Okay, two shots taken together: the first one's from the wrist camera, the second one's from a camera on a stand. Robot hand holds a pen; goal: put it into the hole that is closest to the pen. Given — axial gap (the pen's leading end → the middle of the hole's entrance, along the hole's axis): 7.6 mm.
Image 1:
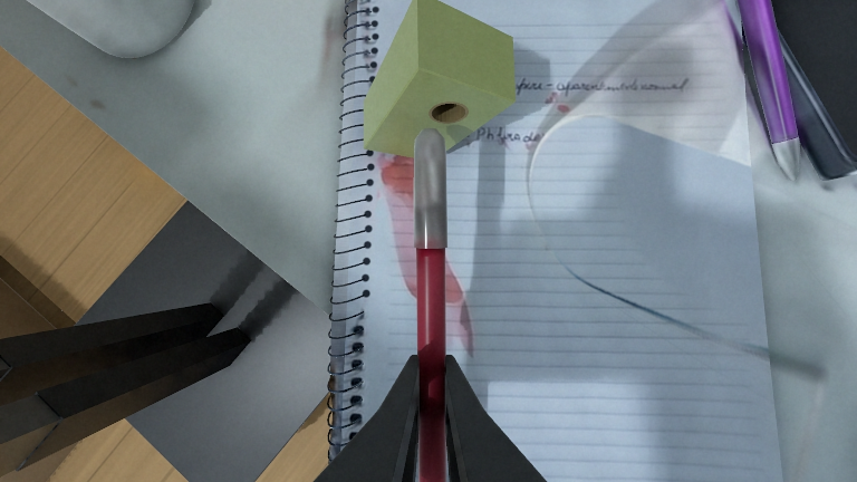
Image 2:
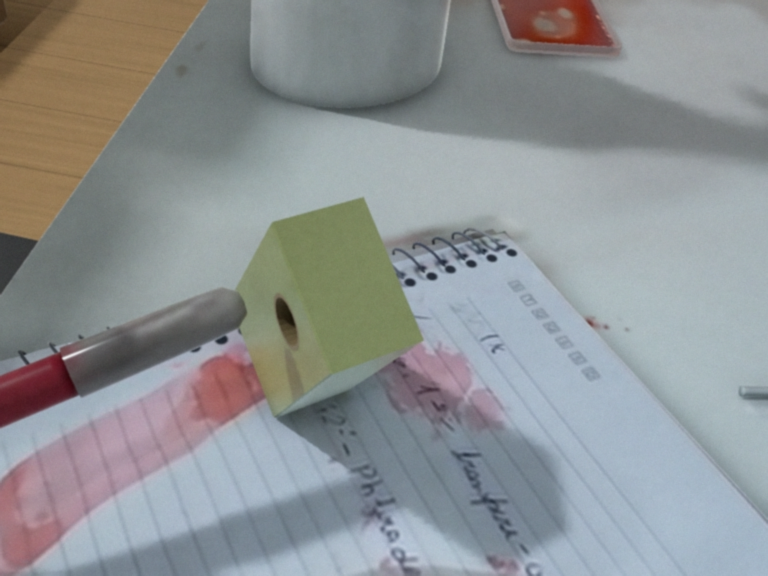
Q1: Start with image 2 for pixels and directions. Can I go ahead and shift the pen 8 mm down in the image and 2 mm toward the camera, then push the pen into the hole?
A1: Not yet. Swing the pen's tail end 5° up in the image and 7° toward the camera, pivoting on its leading end. Then make that move, and slide it straight in.
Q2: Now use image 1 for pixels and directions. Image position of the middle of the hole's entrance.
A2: (448, 113)
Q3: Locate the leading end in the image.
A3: (429, 129)
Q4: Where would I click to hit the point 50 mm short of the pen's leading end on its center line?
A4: (431, 273)
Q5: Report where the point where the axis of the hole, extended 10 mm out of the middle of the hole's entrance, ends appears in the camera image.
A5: (449, 140)
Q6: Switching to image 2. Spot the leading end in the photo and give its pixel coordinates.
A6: (244, 301)
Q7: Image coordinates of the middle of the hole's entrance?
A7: (286, 322)
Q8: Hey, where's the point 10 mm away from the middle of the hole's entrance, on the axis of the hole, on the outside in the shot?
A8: (246, 335)
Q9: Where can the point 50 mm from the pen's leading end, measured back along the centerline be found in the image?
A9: (27, 391)
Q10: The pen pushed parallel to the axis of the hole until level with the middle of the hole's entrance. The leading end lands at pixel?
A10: (274, 292)
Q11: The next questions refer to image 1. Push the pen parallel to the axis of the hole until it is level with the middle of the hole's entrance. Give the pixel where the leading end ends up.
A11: (429, 108)
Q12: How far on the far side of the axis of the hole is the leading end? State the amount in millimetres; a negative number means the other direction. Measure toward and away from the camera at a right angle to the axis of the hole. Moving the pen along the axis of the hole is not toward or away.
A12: -4
